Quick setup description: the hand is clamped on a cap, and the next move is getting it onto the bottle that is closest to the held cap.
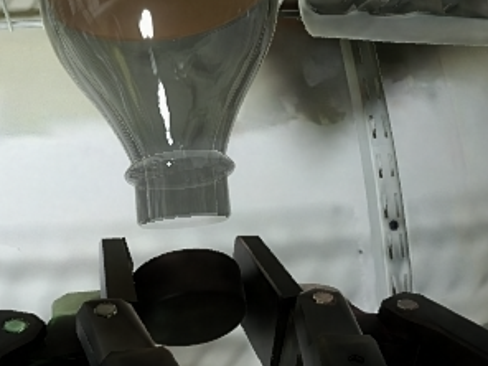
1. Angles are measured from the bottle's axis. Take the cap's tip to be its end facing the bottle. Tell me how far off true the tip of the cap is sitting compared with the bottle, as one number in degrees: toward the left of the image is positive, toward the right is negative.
4°
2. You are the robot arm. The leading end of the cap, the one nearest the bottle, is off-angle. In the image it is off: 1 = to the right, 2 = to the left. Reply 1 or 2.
2
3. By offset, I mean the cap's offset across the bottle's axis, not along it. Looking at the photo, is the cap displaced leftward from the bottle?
Yes
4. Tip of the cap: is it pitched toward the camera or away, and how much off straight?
Away, 30°
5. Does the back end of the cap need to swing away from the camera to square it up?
Yes
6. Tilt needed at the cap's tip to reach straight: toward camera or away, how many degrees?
Toward, 30°
